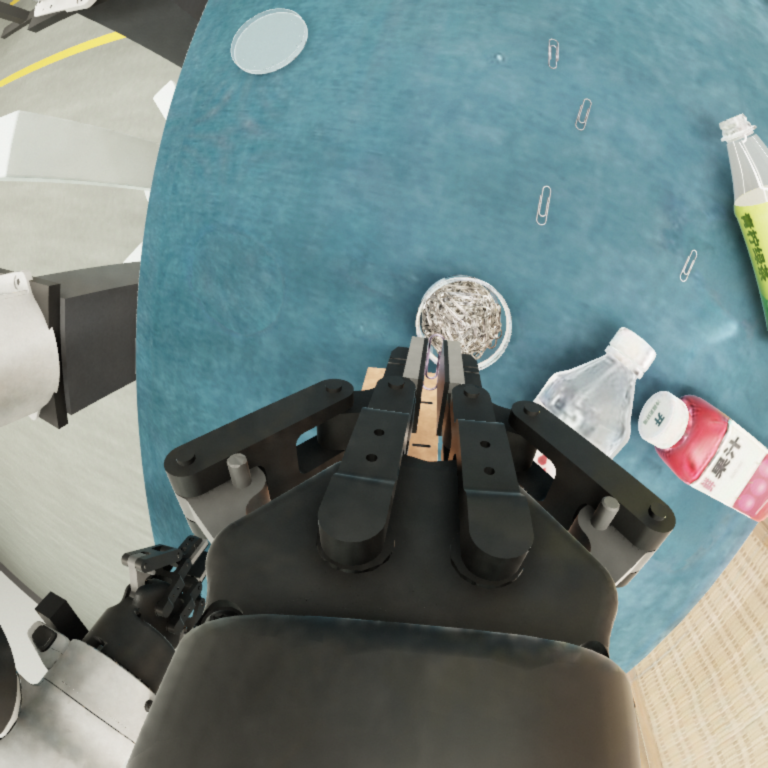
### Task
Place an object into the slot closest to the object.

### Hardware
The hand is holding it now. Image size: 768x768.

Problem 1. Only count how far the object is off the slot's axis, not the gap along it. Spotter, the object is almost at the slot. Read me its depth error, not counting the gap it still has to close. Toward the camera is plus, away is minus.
-5 mm
